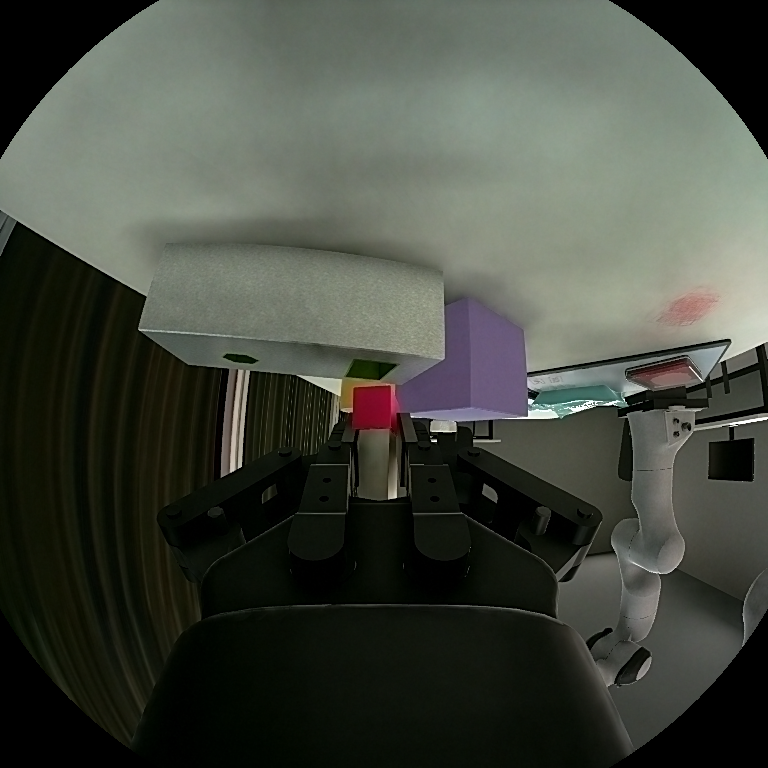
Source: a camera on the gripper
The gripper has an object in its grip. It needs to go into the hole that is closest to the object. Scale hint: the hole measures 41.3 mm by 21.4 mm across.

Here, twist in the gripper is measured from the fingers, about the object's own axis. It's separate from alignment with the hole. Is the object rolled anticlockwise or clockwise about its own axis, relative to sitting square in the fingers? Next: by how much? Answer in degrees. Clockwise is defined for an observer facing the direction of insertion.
anticlockwise, 9.9°
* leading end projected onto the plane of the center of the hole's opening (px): (380, 366)
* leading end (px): (378, 397)

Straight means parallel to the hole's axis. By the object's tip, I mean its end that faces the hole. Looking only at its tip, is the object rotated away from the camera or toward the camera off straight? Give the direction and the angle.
Away from the camera, 8.5°

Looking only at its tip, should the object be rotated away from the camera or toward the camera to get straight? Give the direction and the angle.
Toward the camera, 8.5°
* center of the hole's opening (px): (368, 371)

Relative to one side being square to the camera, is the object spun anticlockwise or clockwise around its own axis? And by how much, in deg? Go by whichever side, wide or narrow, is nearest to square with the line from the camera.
anticlockwise, 10.0°

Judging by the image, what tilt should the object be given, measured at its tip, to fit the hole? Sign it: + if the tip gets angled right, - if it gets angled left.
2.8°

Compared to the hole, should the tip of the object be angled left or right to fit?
Right.

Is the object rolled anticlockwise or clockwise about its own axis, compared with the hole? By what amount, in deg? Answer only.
anticlockwise, 22.9°

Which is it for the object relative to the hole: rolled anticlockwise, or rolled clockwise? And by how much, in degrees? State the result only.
anticlockwise, 22.9°
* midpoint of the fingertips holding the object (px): (379, 435)
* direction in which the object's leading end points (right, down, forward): [-0.01, -0.94, 0.33]
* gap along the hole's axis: 16.3 mm

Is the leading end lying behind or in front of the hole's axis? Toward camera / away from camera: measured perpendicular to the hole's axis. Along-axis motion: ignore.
in front
